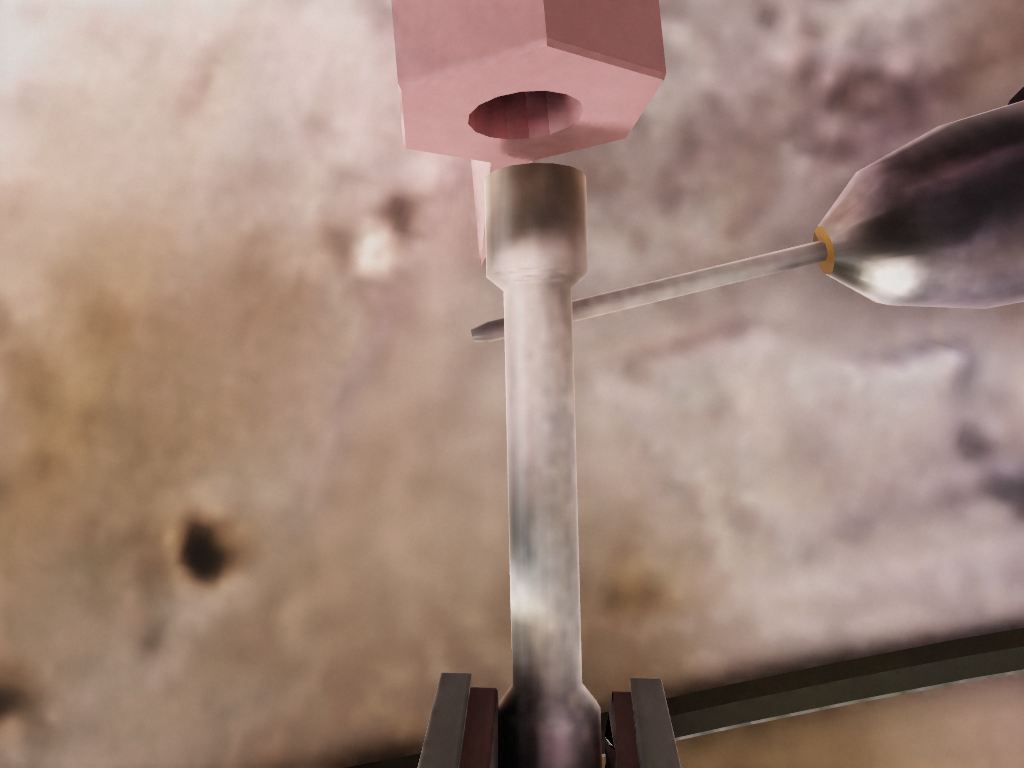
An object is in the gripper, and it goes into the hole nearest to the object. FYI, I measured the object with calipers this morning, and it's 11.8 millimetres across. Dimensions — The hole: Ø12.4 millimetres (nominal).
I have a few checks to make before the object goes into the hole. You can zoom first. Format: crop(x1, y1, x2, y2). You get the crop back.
crop(190, 20, 800, 630)
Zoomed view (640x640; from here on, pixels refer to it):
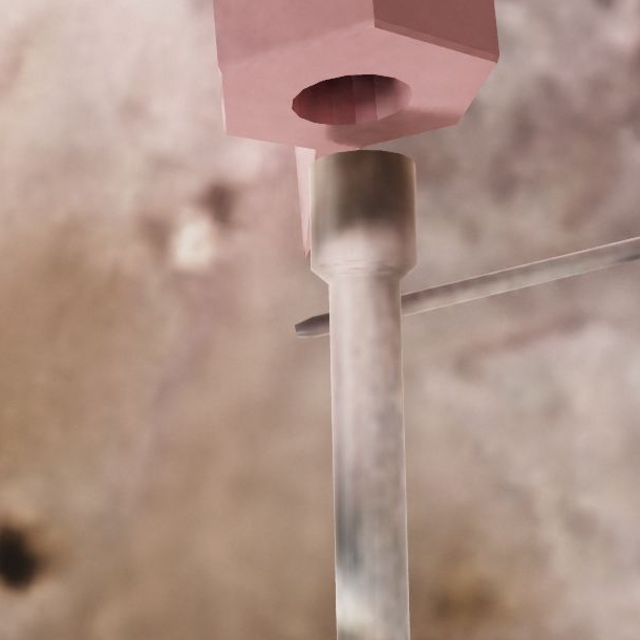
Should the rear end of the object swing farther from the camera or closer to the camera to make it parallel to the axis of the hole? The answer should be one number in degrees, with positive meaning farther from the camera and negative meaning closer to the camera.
-1
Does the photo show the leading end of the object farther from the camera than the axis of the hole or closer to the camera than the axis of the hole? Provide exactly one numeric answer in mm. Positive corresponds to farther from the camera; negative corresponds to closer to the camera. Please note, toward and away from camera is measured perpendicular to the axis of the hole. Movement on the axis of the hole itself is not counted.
+7.2
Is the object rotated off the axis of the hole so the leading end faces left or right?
Right
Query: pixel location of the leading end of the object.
(361, 167)
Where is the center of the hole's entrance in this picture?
(352, 101)
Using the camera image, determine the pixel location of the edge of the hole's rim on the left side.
(291, 108)
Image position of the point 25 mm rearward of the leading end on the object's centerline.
(367, 390)
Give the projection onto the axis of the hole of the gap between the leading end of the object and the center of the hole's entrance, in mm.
4.7
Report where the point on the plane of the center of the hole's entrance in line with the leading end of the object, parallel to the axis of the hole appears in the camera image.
(358, 126)
